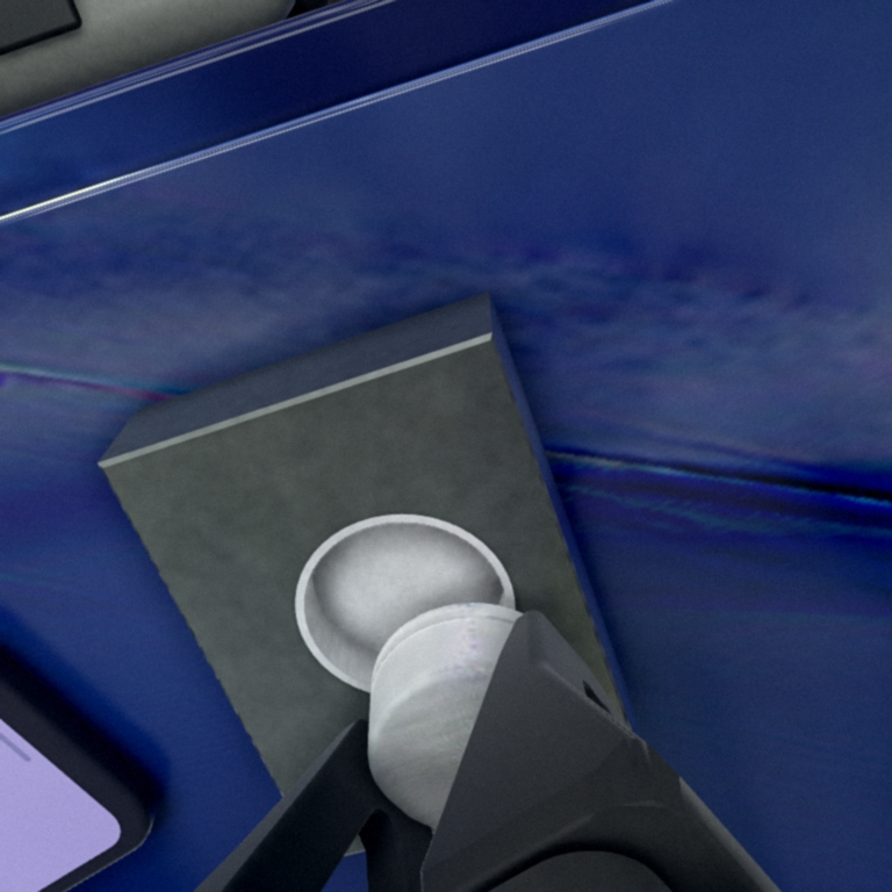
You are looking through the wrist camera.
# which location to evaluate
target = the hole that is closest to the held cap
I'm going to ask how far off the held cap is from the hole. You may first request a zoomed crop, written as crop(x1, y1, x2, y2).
crop(170, 370, 690, 890)
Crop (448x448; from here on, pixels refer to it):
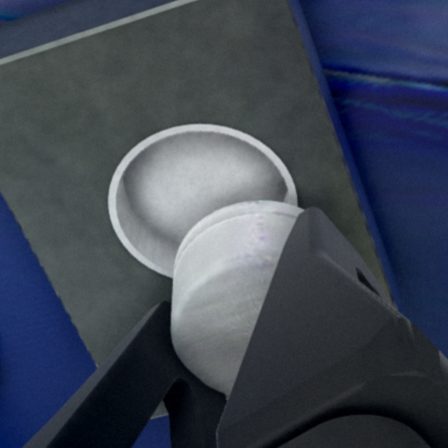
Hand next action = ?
Shift the held cap 11 mm left and 10 mm toward the camera. Then guide it straight in.
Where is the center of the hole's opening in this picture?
[202, 207]
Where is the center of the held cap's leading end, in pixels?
[259, 272]
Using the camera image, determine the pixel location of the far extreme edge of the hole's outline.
[201, 277]
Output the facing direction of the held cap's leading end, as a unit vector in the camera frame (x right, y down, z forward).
[-0.01, -0.43, 0.90]
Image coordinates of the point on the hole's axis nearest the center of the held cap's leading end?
[201, 223]
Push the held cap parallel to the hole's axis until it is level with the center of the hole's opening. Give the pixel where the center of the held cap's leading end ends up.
[259, 255]
